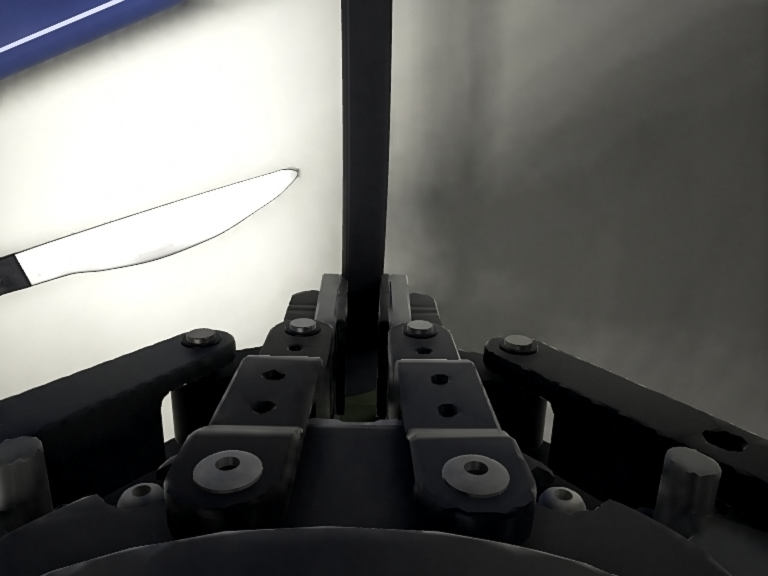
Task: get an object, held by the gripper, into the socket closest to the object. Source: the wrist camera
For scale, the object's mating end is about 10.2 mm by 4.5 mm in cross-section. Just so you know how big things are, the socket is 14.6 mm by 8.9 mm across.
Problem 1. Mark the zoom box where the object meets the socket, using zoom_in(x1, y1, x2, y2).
zoom_in(250, 260, 440, 450)
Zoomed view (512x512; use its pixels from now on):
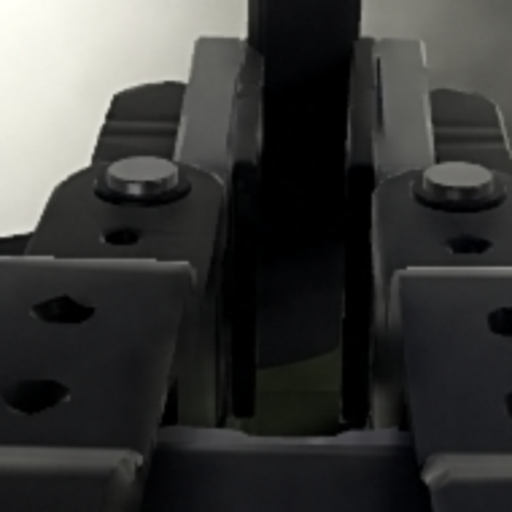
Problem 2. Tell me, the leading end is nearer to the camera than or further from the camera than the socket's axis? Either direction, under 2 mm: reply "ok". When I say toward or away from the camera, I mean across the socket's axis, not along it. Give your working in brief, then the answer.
Leading end at x=290, y=361, socket at x=311, y=414
Gap along the axis ≈ 1.6 mm
Pushed straight in, it lands at x=290, y=375
Its miss has a component of 38.4 px further from the camera
Scale that way ≈ 5.29 px/mm
Offset = 38.4 / 5.29 = 7.3 mm
Final answer: further
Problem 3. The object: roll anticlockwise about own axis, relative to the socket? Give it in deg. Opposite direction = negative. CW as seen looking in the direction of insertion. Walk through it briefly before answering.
Across its leading end, its midline runs from x=246, y=372 to x=334, y=351
Matched to the socket, that would run from x=242, y=361 to x=339, y=361
So it's rolled about 25° anticlockwise
Final answer: 25
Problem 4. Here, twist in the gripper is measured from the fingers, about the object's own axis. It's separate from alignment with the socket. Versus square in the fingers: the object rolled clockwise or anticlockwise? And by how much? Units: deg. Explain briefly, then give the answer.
Across its leading end, its midline runs from x=246, y=372 to x=334, y=351
Square in the fingers, that would run from x=242, y=360 to x=339, y=362
So it's rolled about 26° anticlockwise
Final answer: 26° anticlockwise
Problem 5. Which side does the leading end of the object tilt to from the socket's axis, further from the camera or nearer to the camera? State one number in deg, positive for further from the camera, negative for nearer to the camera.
1
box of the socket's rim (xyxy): [235, 389, 386, 439]
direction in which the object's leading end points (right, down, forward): [-0.03, 0.93, 0.36]
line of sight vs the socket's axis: 58°
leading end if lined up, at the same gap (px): x=311, y=399
